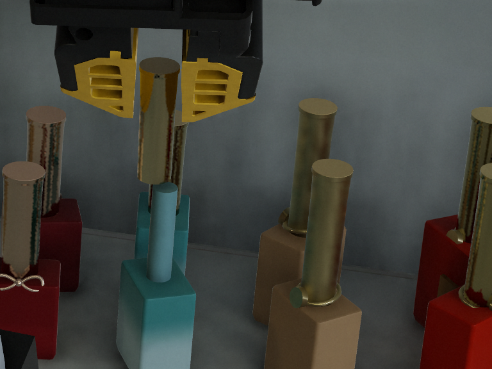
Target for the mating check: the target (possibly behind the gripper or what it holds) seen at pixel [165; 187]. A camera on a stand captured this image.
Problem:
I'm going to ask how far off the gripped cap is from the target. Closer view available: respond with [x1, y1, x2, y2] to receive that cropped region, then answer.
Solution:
[80, 90, 200, 210]
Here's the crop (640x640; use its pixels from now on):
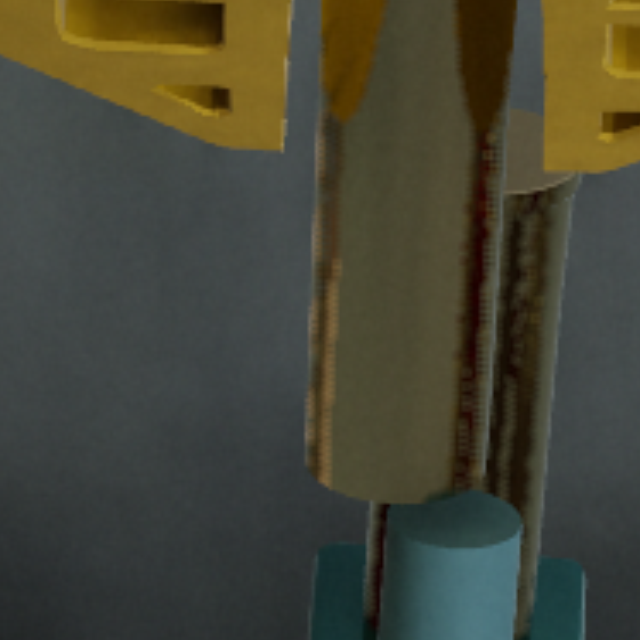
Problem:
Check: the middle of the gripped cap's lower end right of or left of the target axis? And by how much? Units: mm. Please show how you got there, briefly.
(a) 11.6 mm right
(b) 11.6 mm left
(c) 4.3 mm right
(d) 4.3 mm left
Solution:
Bottom at (395, 462), target at (454, 518)
Gap along the axis ≈ 1.8 mm
Pushed straight on, it lands at (394, 485)
Its miss has a component of 63.1 px left
Scale that way ≈ 14.55 px/mm
Offset = 63.1 / 14.55 = 4.3 mm
Final answer: d
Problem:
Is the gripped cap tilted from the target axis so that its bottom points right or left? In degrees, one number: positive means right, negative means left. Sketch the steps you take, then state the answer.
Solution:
Bottom at (395, 462)
30 mm back along its center line: (415, 70)
If it were straight, that would be at (424, 69)
The difference has a component of 9.0 px left
At about 14.81 px/mm, that's 9.0 / 14.81 = 0.6 mm
Its back end leans asin(0.6 / 30) = 1° that way, so its bottom points right
Final answer: 1
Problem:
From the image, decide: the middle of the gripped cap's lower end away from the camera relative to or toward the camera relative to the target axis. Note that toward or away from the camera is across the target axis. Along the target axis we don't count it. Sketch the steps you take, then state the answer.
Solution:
Bottom at (395, 462), target at (454, 518)
Gap along the axis ≈ 1.8 mm
Pushed straight on, it lands at (394, 485)
Its miss has a component of 27.5 px away from the camera
Scale that way ≈ 6.53 px/mm
Offset = 27.5 / 6.53 = 4.2 mm
Final answer: away
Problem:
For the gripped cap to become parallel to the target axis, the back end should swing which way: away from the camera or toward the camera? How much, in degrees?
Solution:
0°
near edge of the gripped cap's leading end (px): (392, 504)
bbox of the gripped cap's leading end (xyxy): [305, 421, 485, 504]
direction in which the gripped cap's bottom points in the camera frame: [-0.07, 0.89, 0.46]
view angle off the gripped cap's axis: 63°
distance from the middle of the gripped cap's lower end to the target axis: 6.1 mm
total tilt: 1°
